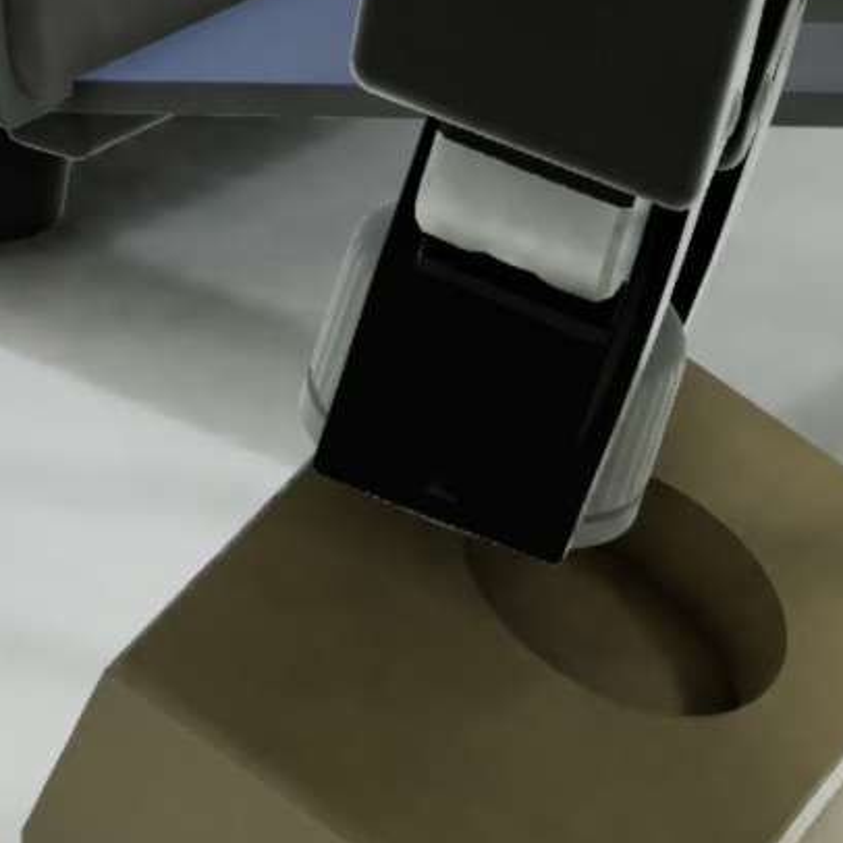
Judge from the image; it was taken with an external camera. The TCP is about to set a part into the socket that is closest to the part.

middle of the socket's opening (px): [625, 582]
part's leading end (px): [468, 453]
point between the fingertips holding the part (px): [503, 425]
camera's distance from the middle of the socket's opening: 50.3 cm
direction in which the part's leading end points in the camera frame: [-0.31, 0.83, 0.46]
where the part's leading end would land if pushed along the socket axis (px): [430, 522]
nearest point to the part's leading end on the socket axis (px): [665, 514]
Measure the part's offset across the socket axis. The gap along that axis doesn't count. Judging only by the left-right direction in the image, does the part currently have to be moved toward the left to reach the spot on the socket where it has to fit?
No
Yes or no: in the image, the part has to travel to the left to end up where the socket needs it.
No
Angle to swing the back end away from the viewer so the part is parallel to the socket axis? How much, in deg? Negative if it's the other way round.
-13
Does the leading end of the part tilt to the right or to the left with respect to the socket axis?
right
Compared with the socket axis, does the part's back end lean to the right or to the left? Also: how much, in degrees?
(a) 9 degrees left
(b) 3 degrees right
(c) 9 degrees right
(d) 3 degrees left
a
